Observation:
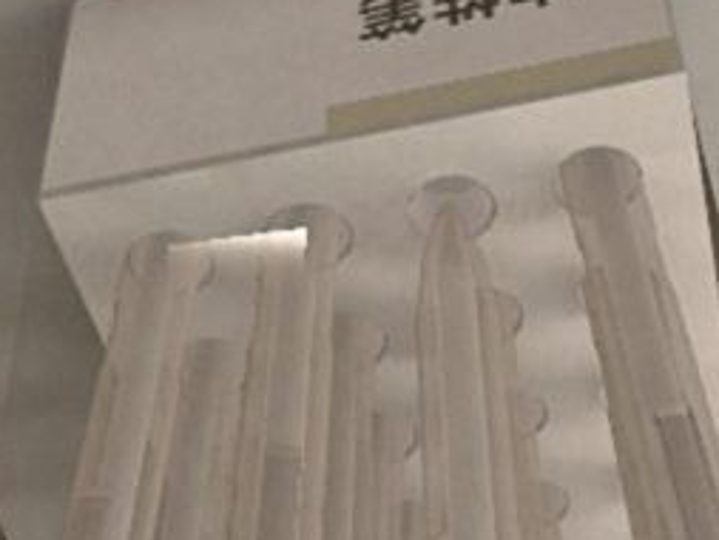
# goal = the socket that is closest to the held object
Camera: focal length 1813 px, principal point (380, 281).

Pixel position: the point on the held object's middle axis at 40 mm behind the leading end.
(466, 462)

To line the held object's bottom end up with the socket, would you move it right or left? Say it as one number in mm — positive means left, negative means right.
-0.2

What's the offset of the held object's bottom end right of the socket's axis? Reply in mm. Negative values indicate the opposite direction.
-0.2

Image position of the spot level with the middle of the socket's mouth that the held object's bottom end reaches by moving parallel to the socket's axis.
(447, 192)

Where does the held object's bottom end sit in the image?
(448, 200)

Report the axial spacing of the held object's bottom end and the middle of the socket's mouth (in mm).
1.4 mm

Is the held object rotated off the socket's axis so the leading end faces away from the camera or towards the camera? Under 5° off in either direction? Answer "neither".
neither

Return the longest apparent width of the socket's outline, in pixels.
83 px

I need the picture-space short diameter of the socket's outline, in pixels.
63 px

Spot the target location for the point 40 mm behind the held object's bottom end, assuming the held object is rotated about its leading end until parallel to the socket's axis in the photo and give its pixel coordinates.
(469, 457)

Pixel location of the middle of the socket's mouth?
(451, 210)

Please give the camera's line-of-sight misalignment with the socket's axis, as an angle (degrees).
39.6°

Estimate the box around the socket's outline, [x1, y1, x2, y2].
[410, 178, 492, 241]
